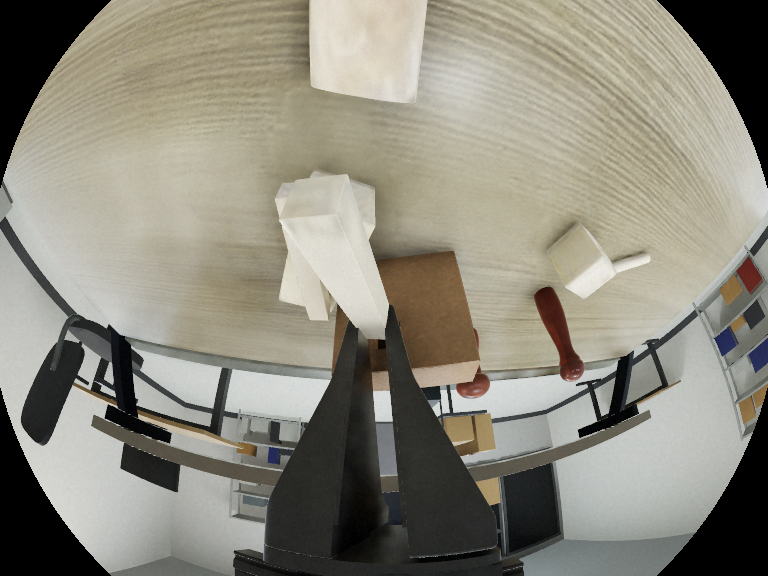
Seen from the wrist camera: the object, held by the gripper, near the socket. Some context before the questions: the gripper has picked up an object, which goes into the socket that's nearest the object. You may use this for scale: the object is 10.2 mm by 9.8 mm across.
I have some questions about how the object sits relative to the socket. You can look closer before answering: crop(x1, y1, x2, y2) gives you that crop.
crop(290, 210, 490, 410)
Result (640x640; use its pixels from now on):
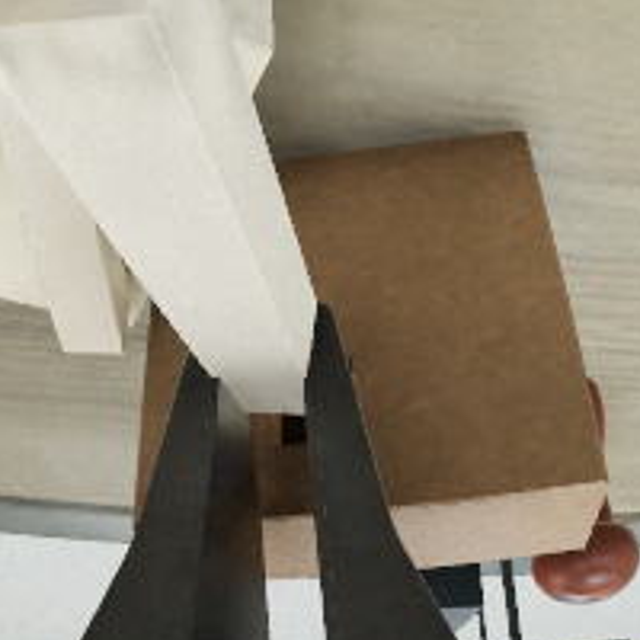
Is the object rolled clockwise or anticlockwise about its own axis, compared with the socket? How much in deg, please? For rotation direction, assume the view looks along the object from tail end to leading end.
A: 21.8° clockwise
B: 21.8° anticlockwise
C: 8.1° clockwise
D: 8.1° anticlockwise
C
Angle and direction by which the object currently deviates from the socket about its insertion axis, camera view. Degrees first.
8.1° clockwise
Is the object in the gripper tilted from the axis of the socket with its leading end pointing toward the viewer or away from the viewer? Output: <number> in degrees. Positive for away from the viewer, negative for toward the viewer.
+11.9
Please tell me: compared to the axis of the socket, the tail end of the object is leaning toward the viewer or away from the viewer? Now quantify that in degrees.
Toward, 11.9°
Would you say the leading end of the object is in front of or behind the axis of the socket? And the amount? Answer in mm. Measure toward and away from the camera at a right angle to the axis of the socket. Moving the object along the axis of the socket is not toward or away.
In front, 7.0 mm
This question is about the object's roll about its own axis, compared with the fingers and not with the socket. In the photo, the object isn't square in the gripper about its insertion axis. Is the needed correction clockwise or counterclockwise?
Counterclockwise
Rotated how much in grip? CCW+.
-8.1°
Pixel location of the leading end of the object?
(283, 375)
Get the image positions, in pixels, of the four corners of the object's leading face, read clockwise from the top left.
(245, 335), (329, 338), (322, 416), (236, 412)
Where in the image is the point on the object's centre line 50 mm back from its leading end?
(168, 146)
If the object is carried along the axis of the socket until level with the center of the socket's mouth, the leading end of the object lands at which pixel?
(309, 446)
